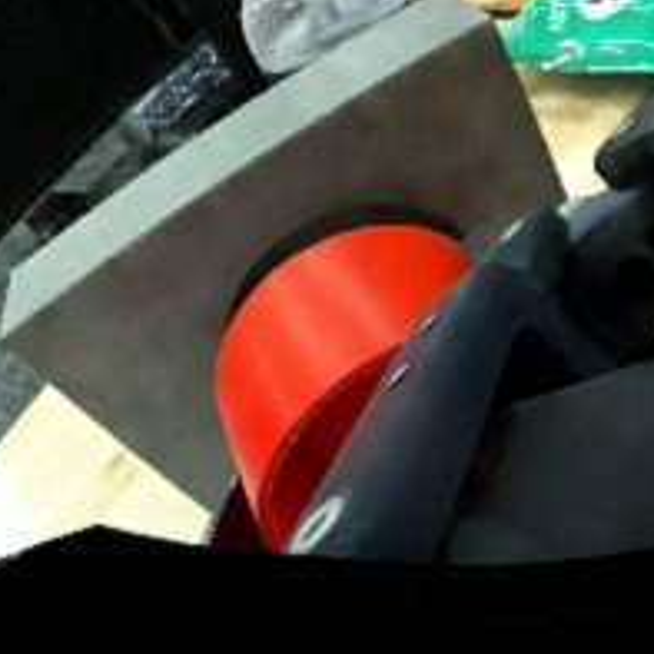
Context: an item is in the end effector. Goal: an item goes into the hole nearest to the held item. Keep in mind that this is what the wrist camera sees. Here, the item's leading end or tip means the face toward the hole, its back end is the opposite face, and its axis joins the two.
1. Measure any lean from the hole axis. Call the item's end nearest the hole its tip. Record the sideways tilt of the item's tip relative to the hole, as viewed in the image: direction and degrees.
Left, 6°
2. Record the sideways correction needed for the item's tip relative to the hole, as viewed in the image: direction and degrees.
Right, 6°
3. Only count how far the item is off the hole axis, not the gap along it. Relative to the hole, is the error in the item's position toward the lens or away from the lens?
Toward the lens
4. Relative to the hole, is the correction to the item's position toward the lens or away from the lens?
Away from the lens
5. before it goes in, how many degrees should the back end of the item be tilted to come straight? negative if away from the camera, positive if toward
+3°
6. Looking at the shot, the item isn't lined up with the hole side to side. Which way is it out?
Left
